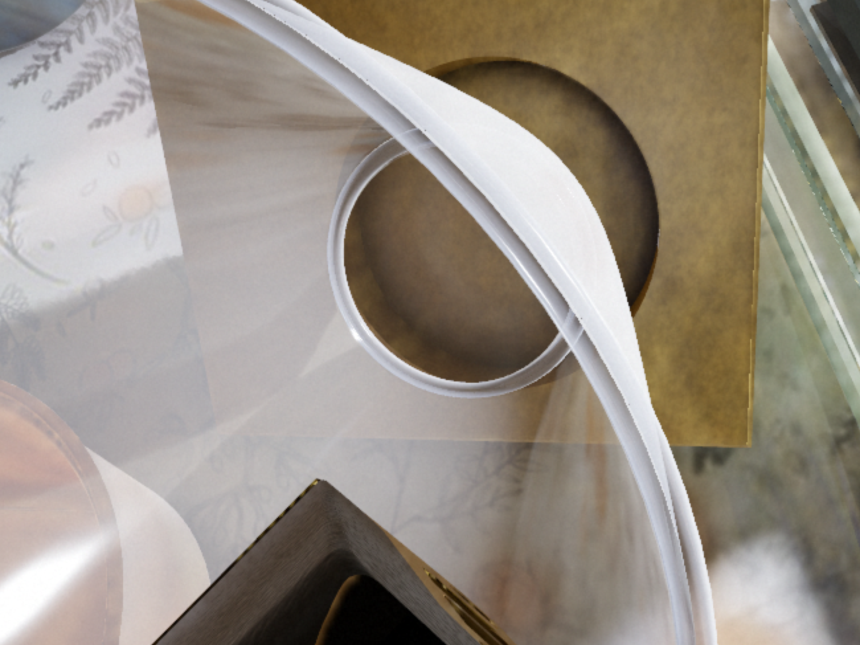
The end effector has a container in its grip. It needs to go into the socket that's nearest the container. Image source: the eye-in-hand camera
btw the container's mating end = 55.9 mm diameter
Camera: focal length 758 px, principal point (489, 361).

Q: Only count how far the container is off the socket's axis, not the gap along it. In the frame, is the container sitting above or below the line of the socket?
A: Below
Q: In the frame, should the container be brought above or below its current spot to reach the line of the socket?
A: Above
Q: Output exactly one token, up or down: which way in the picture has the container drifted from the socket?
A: down
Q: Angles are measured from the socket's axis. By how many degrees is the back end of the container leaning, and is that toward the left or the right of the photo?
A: 2°, toward the left.
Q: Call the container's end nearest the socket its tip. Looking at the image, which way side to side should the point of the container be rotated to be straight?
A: Left
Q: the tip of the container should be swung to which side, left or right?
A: left
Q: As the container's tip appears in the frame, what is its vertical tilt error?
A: Tip tilted up
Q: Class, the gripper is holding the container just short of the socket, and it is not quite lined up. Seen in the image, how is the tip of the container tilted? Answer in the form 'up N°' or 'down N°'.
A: up 2°
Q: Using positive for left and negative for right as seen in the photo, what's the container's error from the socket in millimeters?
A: +4.8 mm
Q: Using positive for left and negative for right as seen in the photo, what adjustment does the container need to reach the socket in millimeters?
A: -4.8 mm
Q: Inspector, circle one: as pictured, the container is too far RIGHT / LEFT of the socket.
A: Left
